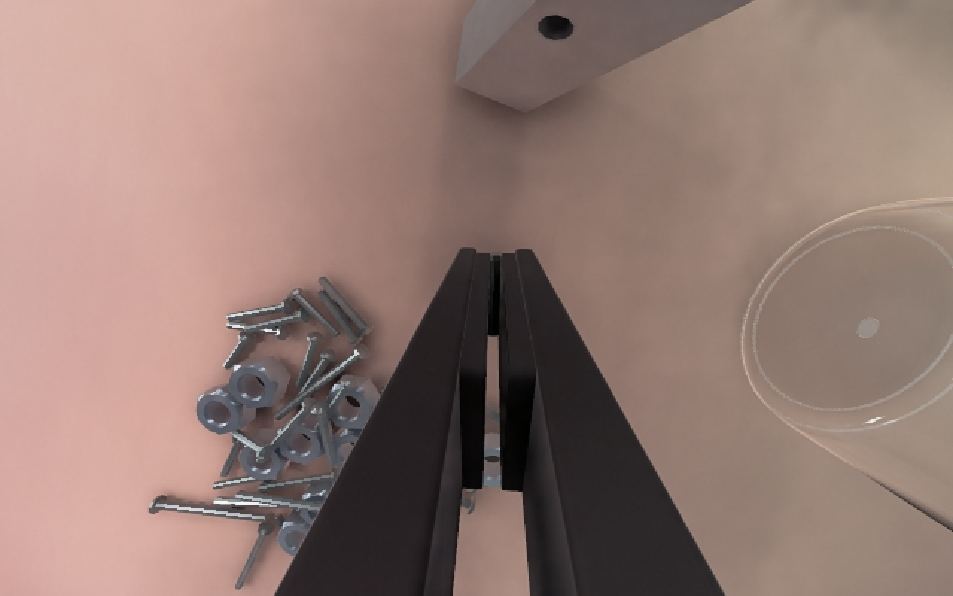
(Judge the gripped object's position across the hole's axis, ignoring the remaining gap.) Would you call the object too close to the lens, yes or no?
No
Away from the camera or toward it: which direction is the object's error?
Away from the camera.
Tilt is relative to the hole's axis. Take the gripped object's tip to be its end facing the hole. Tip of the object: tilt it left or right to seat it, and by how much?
Right by 10°
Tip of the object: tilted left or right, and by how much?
Left by 10°
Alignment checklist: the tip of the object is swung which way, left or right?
left
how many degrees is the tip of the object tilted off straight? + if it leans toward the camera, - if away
-10°
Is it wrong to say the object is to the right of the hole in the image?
Yes
